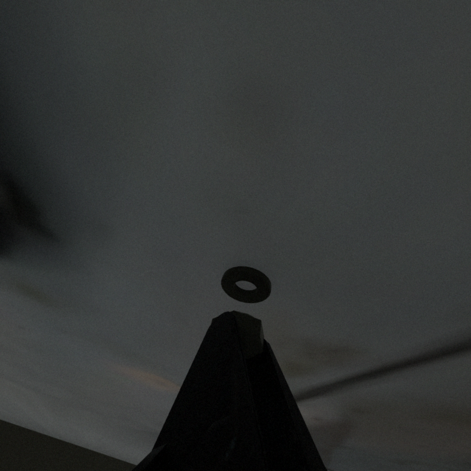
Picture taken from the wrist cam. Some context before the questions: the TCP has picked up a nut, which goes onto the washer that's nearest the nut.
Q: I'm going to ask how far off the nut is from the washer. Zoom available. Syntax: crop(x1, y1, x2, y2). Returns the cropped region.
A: crop(170, 240, 290, 360)
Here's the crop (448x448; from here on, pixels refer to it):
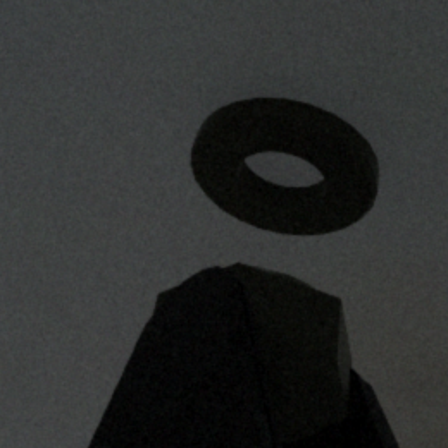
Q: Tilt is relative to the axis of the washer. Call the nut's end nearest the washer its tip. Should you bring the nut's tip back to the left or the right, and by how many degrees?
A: The right, 3.3°
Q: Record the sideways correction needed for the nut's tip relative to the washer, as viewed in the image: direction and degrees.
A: Right, 3.3°
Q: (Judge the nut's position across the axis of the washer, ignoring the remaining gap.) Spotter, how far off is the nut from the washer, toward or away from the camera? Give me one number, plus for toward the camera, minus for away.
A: +1.6 mm
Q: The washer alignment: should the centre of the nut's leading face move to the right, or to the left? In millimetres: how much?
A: left, 0.5 mm
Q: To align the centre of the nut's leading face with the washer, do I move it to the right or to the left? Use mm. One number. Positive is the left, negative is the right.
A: 0.5
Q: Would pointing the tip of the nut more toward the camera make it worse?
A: No
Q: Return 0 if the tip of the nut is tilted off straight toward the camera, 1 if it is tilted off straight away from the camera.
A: 1
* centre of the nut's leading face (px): [257, 317]
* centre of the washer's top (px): [281, 181]
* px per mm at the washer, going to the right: 10.9
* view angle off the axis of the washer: 53.7°
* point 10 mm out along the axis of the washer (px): [259, 277]
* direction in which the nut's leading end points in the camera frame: [0.14, -0.59, 0.80]
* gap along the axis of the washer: 14.3 mm
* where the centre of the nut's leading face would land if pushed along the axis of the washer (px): [288, 172]
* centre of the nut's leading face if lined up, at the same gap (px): [249, 325]
